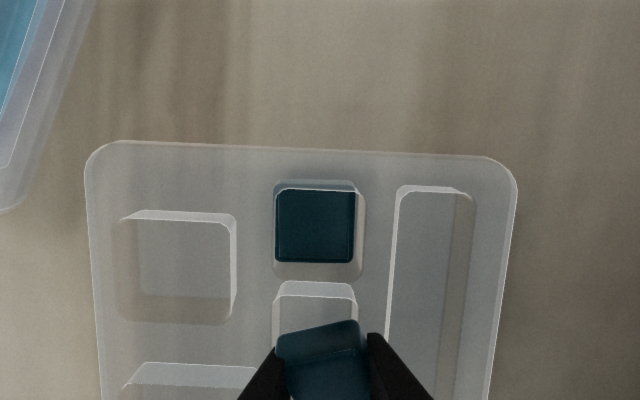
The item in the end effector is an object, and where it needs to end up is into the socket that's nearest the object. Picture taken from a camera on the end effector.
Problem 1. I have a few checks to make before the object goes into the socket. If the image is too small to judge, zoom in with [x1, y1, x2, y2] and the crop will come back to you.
[190, 170, 420, 400]
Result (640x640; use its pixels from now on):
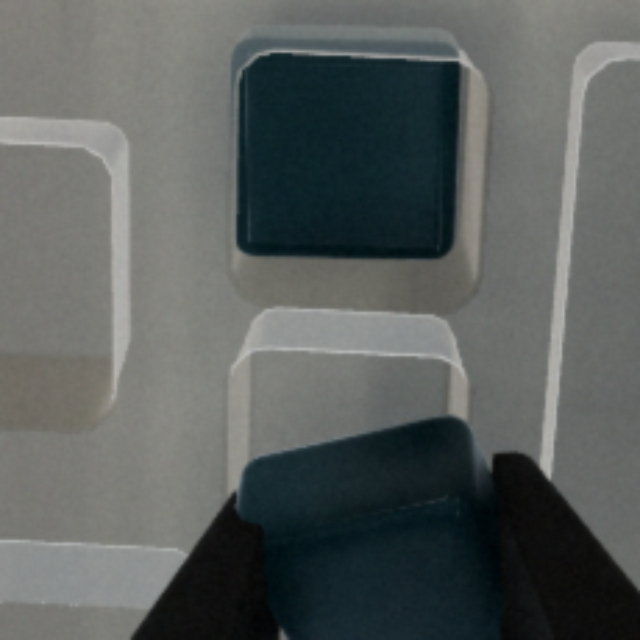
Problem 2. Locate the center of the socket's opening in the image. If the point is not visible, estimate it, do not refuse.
(345, 470)
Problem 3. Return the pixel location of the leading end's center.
(387, 503)
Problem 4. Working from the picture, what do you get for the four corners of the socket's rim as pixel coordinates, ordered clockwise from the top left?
(227, 348), (474, 360), (457, 586), (222, 574)
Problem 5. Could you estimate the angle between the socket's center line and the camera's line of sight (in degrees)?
30°
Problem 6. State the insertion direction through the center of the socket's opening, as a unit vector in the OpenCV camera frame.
[0.02, -0.23, 0.97]
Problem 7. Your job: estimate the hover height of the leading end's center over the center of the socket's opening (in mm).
6.3 mm
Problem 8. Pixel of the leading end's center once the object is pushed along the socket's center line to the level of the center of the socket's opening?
(387, 465)
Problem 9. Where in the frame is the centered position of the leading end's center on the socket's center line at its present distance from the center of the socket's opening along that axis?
(343, 508)
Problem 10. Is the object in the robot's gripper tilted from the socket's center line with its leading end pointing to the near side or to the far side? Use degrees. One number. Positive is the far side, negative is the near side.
-19
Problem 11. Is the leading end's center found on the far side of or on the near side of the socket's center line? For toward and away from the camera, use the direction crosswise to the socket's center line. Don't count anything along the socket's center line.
near side
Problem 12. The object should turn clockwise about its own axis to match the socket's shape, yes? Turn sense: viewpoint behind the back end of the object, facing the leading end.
yes
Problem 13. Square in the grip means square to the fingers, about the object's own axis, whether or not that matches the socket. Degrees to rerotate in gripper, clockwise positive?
+18°
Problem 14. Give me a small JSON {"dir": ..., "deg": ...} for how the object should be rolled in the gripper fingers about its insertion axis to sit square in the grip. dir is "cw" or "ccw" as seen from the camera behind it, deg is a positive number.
{"dir": "cw", "deg": 18}
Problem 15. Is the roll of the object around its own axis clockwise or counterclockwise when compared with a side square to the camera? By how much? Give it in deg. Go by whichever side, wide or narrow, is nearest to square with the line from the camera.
counterclockwise, 19°
